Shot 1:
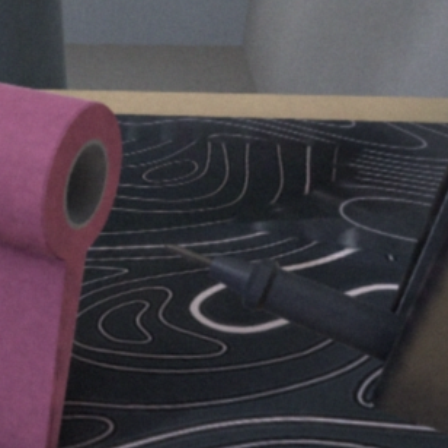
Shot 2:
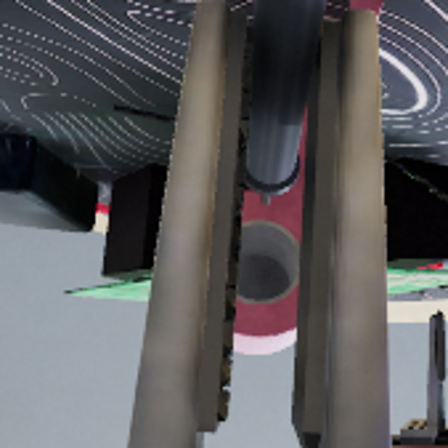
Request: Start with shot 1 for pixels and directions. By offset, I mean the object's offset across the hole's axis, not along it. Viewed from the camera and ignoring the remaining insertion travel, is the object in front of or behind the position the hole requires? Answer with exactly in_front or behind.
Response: behind
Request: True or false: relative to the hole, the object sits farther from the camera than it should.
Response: True
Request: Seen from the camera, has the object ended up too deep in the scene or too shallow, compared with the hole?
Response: Too deep
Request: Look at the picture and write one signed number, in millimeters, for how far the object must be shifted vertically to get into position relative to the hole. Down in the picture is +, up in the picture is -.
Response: -6.8 mm
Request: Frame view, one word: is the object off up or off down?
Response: down
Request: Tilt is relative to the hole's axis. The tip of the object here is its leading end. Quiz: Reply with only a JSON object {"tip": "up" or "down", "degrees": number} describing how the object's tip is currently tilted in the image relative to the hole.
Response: {"tip": "up", "degrees": 6}
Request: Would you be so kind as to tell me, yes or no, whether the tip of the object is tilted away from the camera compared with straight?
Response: No
